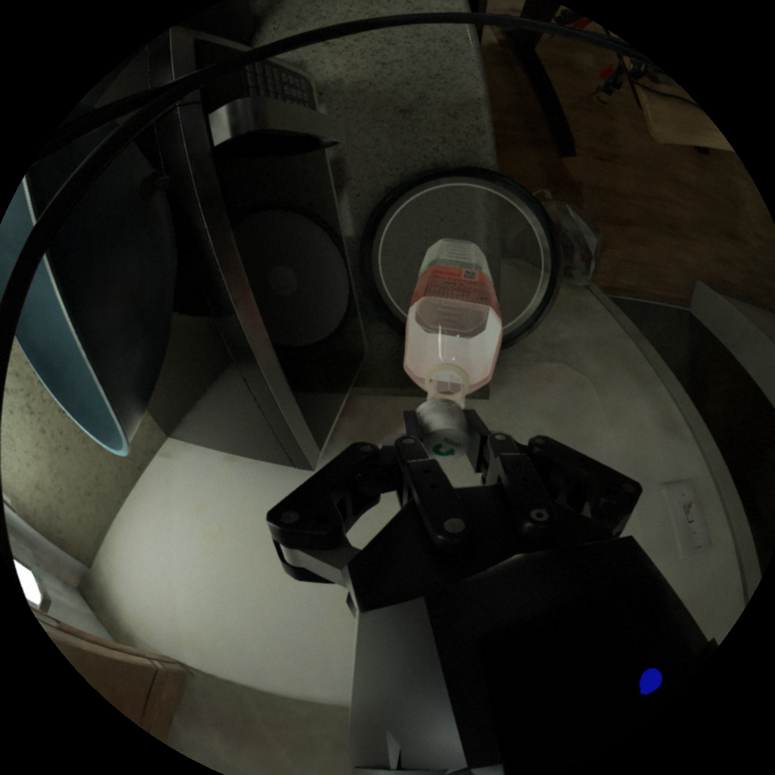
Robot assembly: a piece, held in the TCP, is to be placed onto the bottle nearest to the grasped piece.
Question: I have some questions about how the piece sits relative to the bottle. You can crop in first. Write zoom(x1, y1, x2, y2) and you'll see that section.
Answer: zoom(390, 360, 500, 470)
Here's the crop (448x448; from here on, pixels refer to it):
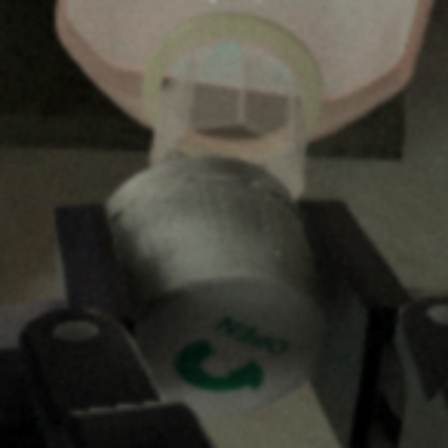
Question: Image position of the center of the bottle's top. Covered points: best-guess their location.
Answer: [227, 176]
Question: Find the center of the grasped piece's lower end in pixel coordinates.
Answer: [194, 235]
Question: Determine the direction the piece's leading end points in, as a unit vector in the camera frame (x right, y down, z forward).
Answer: [-0.01, -0.61, 0.79]
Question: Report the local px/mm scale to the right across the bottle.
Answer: 6.2
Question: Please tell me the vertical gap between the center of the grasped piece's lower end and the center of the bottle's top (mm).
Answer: 18.2 mm
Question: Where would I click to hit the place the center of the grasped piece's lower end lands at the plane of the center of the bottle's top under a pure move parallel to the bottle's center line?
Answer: [204, 151]
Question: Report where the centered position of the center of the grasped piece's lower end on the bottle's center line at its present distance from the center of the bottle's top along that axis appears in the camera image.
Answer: [219, 261]
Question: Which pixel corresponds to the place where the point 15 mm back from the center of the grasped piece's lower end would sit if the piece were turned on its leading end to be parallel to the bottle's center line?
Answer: [183, 314]
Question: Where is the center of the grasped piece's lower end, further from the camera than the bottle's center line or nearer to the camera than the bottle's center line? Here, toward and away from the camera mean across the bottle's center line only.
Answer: nearer
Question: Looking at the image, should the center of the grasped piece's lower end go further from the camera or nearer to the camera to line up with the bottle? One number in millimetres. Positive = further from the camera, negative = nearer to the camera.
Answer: 4.9
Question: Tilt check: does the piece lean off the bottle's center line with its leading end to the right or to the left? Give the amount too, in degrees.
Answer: left, 13 deg
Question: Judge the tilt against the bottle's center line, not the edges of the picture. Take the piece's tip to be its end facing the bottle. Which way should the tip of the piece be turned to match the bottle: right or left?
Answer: Right
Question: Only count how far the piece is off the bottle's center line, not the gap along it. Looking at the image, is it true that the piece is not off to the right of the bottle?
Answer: Yes
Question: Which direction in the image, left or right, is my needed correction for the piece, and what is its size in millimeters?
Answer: Right, 4.2 mm
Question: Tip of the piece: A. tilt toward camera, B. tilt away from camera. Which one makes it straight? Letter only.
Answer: A
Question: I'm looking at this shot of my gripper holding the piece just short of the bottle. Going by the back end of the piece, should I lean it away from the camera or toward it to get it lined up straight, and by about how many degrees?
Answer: Away from the camera, 4°
